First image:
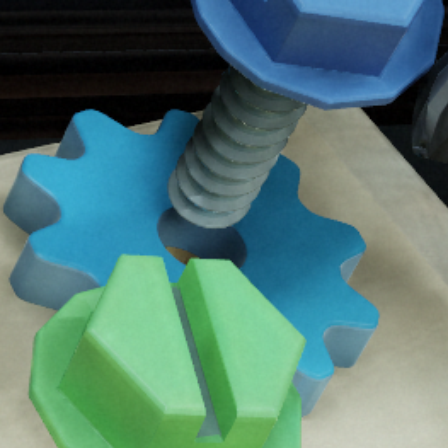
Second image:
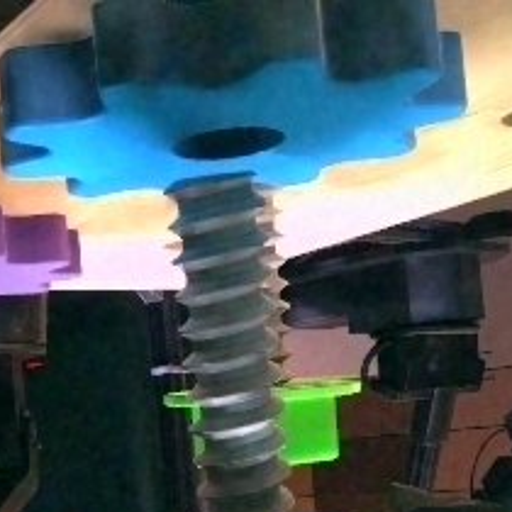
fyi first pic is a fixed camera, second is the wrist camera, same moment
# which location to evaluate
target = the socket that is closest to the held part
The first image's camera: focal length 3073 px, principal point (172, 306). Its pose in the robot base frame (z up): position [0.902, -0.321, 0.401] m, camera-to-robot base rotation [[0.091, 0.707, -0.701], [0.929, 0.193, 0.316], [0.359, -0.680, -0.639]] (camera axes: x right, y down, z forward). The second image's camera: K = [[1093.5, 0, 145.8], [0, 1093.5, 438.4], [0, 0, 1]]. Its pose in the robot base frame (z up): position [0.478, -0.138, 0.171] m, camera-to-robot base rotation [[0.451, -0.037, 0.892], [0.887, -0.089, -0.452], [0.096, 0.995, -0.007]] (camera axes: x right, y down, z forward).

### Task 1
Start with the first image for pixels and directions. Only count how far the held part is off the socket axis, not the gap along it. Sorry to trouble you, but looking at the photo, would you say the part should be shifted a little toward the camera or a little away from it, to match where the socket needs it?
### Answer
toward
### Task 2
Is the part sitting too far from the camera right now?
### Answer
Yes
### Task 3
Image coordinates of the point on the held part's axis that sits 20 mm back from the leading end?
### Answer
(245, 118)
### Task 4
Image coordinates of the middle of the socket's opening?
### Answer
(202, 239)
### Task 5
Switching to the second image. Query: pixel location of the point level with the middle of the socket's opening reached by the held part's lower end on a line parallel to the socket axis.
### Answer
(205, 141)
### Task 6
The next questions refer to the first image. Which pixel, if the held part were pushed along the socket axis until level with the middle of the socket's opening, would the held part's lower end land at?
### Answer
(191, 219)
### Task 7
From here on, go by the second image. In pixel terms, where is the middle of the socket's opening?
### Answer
(227, 145)
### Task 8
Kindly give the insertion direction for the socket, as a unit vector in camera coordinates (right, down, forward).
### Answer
[-0.10, -1.00, 0.01]
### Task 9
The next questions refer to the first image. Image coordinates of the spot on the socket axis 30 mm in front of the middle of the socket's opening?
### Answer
(285, 81)
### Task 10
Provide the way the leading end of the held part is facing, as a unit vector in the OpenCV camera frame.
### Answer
[-0.29, 0.51, 0.81]
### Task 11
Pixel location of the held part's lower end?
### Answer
(201, 199)
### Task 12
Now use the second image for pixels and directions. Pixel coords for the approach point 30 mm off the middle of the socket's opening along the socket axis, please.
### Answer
(252, 400)
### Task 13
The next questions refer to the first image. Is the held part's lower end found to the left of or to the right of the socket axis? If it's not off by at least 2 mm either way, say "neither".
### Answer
left
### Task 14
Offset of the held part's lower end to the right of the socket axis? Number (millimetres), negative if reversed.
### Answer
-3
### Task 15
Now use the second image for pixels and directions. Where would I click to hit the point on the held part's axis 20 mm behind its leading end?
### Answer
(226, 347)
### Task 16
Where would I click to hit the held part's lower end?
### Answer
(208, 174)
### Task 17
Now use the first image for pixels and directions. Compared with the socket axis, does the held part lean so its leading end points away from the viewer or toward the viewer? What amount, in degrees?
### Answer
14.3° away
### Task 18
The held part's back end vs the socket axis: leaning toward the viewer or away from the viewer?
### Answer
toward
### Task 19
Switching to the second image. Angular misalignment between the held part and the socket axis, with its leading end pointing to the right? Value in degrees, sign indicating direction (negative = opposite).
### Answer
-0.2
